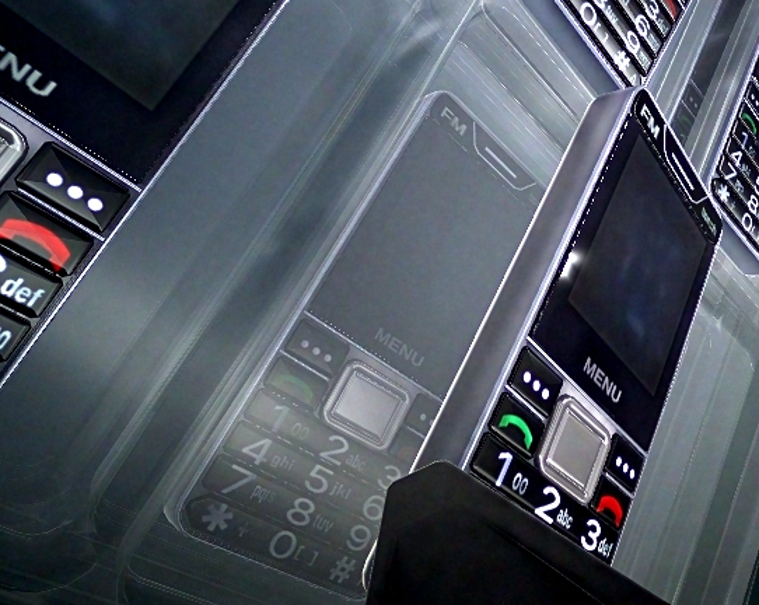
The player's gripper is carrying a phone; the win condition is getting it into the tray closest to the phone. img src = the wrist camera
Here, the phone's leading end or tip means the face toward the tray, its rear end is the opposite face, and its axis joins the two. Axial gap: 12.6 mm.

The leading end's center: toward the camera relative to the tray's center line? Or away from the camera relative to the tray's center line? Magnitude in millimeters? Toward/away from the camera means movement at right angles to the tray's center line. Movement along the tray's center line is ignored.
12.3 mm away
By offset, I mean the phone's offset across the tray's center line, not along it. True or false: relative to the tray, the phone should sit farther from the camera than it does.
False
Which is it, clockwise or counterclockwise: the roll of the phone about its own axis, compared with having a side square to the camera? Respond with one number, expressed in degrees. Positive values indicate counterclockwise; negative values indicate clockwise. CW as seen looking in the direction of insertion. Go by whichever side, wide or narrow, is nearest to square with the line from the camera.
-28
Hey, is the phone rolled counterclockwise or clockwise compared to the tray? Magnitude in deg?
1 degree clockwise
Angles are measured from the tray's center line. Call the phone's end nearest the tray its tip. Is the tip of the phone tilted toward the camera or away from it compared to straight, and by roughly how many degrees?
Toward the camera, 8°
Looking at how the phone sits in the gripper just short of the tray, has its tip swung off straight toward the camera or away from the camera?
Its tip has swung 8° toward the camera.
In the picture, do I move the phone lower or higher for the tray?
Move it higher in the picture.
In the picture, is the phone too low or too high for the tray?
It's too low in the picture.
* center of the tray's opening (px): (476, 349)
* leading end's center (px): (554, 360)
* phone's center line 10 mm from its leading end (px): (591, 363)
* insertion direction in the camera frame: [-0.64, 0.01, 0.76]
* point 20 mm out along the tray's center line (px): (535, 353)
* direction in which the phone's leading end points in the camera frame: [-0.74, 0.00, 0.67]
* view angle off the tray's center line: 36 degrees
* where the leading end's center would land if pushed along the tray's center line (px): (518, 357)
